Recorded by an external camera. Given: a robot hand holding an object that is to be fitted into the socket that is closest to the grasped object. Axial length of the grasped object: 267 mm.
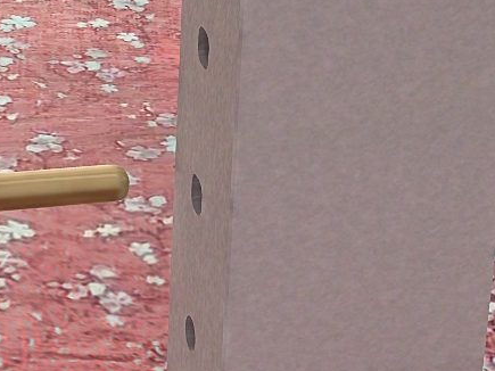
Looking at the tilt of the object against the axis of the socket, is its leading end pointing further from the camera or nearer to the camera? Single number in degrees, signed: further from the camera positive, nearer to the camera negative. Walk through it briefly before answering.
If it were straight, the object would be seen about 77° from end-on
It's seen about 76° from end-on
Its tail end leans 77 - 76 = 1° nearer to the camera, so its leading end points further from the camera
=> 1
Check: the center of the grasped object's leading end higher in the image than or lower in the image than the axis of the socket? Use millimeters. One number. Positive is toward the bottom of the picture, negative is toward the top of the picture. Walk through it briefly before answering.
Leading end at (127, 181), socket at (196, 195)
Gap along the axis ≈ 14.5 mm
Pushed straight in, it lands at (197, 176)
Its miss has a component of 18.4 px toward the top of the picture
Scale that way ≈ 4.94 px/mm
Offset = 18.4 / 4.94 = 3.7 mm
=> -3.7
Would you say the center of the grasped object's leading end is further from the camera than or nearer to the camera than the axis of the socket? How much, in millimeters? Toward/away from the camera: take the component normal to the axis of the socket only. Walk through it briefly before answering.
Leading end at (127, 181), socket at (196, 195)
Gap along the axis ≈ 14.5 mm
Pushed straight in, it lands at (197, 176)
Its miss has a component of 2.6 px nearer to the camera
Scale that way ≈ 1.26 px/mm
Offset = 2.6 / 1.26 = 2.1 mm
=> 2.1 mm nearer
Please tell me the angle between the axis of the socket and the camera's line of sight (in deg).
75
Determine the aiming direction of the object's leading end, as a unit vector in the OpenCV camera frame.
[0.94, -0.09, 0.33]
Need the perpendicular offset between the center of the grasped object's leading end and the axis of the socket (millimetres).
4.3
